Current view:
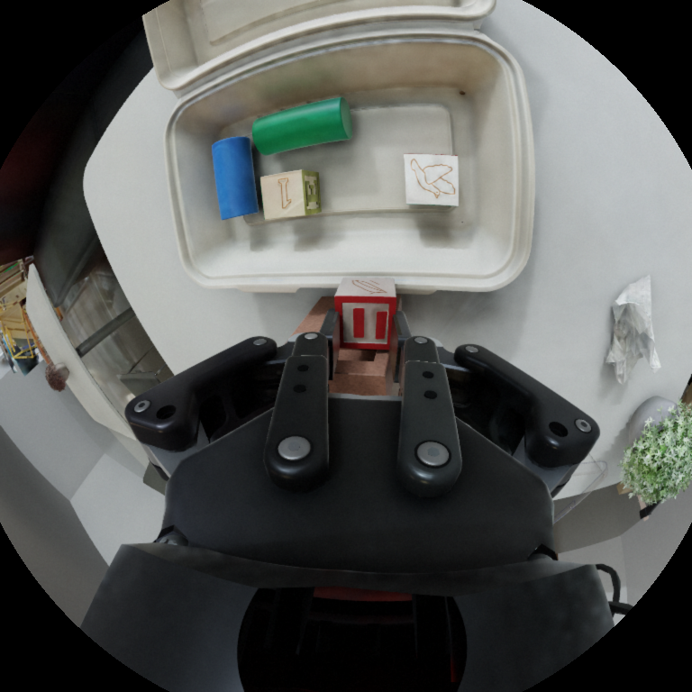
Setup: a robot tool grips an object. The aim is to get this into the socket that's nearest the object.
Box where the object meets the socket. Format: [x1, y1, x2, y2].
[210, 220, 420, 430]
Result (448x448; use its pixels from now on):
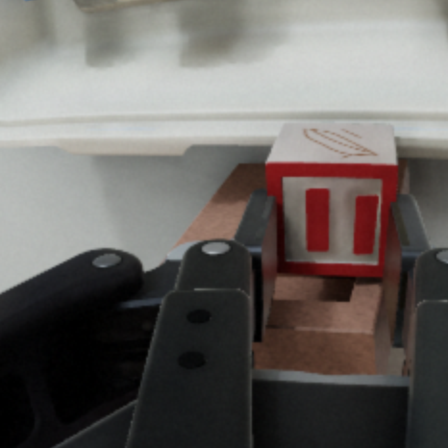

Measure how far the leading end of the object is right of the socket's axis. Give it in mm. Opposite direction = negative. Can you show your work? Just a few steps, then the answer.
Leading end at [335, 245], socket at [297, 261]
Gap along the axis ≈ 3.7 mm
Pushed straight in, it lands at [336, 257]
Its miss has a component of 39.1 px right
Scale that way ≈ 3.66 px/mm
Offset = 39.1 / 3.66 = 10.7 mm
Answer: +10.7

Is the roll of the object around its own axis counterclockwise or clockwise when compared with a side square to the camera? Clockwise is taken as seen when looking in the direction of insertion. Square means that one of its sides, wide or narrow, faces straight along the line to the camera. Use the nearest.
Clockwise

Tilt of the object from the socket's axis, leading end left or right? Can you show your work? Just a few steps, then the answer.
Leading end at [335, 245]
20 mm back along its center line: [335, 177]
If it were straight, that would be at [327, 178]
The difference has a component of 8.1 px right
At about 3.96 px/mm, that's 8.1 / 3.96 = 2.0 mm
Its back end leans asin(2.0 / 20) = 6° that way, so its leading end points left
Answer: Left

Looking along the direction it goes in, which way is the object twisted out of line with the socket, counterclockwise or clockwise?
It's twisted 8° counterclockwise out of line.

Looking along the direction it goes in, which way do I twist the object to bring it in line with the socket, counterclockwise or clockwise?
Twist it 8° clockwise.

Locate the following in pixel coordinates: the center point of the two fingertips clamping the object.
[332, 228]

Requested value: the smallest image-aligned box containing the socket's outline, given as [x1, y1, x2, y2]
[216, 228, 369, 302]

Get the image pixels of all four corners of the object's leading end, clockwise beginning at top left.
[287, 219], [389, 221], [391, 278], [272, 273]

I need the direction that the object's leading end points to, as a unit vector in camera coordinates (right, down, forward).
[0.04, 0.85, 0.53]
